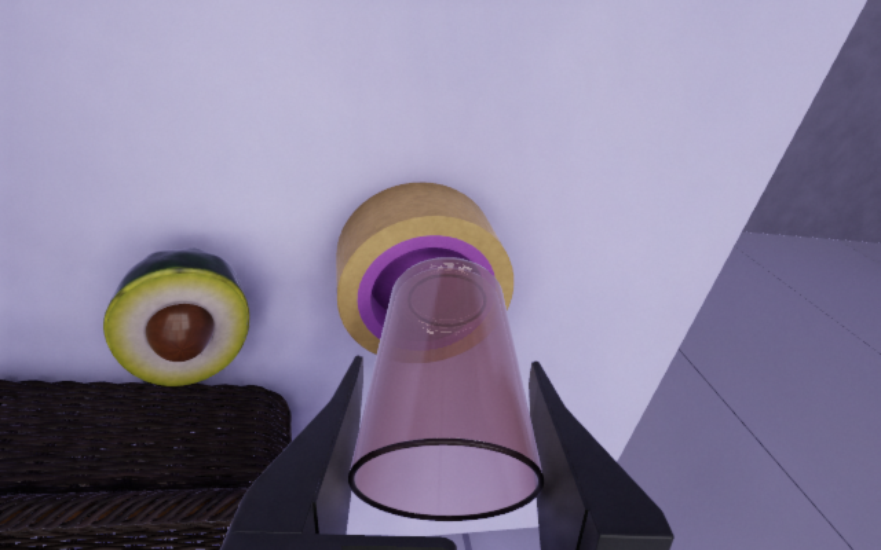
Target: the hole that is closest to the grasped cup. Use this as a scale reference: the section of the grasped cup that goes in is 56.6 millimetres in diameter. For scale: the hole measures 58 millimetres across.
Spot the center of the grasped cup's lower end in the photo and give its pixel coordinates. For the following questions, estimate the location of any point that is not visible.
[447, 292]

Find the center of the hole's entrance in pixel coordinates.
[428, 297]

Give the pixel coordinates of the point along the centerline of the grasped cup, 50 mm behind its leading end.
[446, 380]

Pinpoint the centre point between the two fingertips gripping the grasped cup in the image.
[449, 370]

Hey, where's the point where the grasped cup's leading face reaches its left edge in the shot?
[397, 299]

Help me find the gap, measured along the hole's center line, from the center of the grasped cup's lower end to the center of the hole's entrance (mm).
7.3 mm

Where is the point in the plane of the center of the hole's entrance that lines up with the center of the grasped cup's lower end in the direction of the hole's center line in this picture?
[444, 284]

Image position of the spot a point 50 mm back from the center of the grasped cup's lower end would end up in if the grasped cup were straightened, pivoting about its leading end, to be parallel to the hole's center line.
[470, 362]

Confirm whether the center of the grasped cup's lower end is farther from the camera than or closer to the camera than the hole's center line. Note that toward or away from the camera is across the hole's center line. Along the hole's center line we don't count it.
Closer

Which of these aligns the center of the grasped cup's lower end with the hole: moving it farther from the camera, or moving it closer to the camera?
Farther

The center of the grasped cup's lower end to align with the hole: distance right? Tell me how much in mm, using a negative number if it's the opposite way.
-9.7

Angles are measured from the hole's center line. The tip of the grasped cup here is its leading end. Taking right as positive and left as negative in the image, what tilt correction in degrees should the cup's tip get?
-14°

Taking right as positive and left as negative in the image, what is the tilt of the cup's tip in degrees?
14°

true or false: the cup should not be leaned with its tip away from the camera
false

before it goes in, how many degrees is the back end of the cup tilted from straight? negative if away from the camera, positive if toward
-9°
